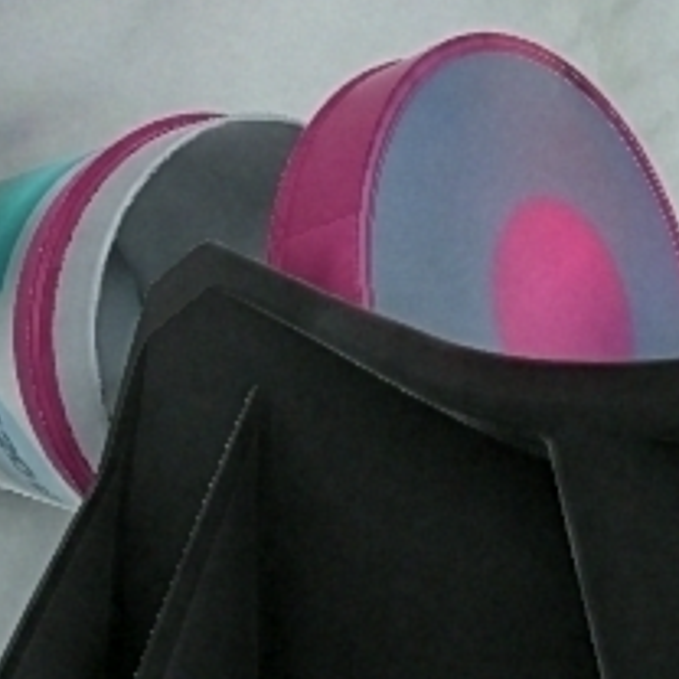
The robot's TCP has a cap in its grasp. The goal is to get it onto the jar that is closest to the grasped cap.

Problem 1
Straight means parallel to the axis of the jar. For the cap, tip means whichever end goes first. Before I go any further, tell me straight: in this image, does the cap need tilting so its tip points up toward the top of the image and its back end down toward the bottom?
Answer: Yes
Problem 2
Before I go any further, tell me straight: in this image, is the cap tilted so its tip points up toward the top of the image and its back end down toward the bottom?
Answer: No
